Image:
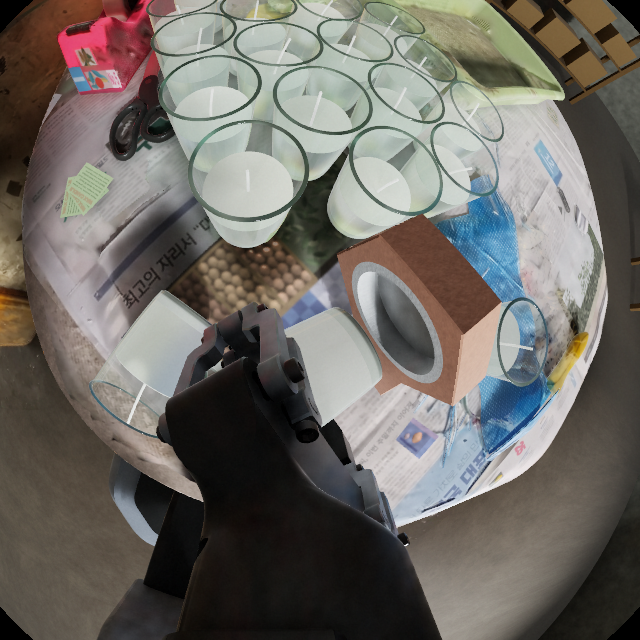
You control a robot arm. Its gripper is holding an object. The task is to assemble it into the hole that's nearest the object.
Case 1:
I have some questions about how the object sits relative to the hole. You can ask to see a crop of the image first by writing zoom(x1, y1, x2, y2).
zoom(280, 210, 510, 440)
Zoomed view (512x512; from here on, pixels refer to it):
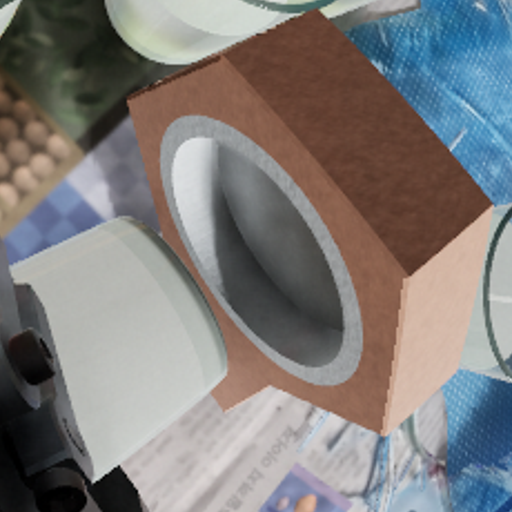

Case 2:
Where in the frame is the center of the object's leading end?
(173, 296)

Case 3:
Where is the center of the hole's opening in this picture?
(250, 257)

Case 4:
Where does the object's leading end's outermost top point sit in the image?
(122, 217)

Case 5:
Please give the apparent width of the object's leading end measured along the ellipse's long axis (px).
191

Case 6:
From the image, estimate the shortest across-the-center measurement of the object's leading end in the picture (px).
54

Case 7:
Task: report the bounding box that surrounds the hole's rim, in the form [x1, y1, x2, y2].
[172, 137, 343, 367]

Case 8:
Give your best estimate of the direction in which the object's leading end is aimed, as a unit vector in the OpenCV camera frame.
[0.84, -0.50, 0.21]

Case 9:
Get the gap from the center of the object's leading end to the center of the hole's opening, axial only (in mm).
9

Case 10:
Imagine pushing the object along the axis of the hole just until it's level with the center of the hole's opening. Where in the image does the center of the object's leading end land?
(199, 279)

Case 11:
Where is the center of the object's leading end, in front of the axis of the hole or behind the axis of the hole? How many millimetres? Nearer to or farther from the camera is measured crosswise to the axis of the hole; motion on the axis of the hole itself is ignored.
38 mm behind

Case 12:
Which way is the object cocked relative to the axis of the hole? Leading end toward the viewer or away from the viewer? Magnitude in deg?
1° toward

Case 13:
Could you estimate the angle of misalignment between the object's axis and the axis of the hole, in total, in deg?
1
